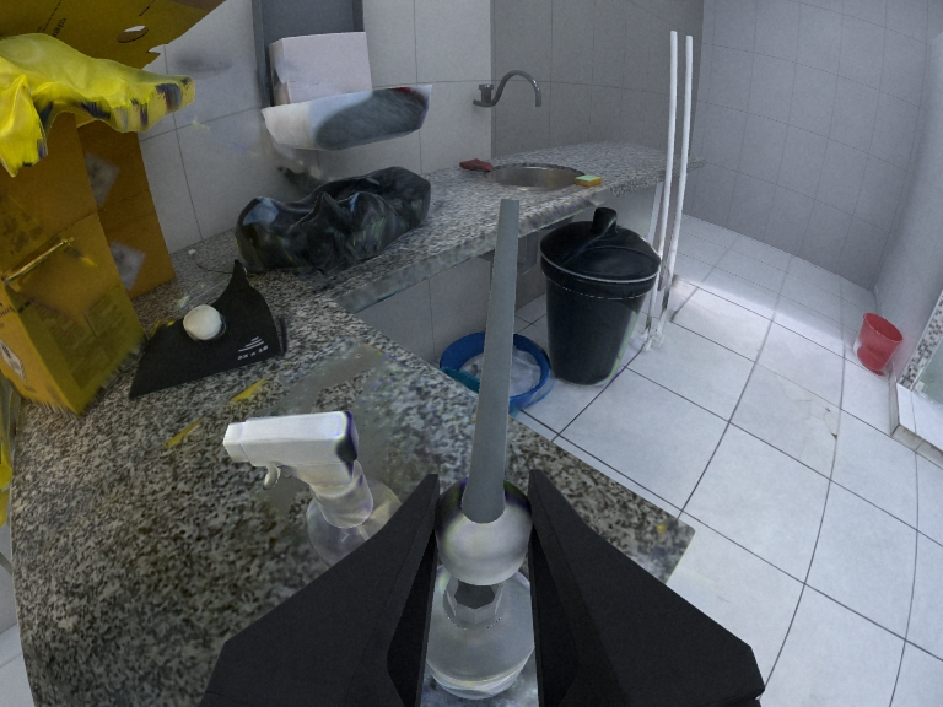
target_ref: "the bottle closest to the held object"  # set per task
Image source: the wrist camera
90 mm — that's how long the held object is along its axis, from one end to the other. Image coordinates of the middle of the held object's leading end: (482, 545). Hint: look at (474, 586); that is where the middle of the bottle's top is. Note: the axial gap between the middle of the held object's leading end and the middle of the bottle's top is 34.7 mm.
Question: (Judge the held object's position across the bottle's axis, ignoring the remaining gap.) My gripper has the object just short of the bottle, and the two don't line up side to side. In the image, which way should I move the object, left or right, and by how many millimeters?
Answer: Left, 2.5 mm
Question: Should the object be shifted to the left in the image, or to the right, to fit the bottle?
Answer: It should be shifted to the left.
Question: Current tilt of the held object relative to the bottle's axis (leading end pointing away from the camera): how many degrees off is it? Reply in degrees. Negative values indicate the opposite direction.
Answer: 1
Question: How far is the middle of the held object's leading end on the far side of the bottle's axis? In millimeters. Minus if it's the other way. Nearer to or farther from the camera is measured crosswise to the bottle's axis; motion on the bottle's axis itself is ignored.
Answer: -0.2
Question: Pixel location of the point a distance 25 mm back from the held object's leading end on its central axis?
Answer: (483, 500)
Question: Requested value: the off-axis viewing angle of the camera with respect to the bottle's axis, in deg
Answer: 21
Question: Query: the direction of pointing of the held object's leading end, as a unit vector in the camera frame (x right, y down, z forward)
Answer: [0.01, 0.78, 0.62]
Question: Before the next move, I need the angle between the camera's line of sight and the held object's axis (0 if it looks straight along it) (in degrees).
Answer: 26
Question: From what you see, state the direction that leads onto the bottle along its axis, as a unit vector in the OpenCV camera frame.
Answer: [0.01, 0.79, 0.61]
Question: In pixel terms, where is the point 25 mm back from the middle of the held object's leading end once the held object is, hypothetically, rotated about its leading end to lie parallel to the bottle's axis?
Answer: (483, 499)
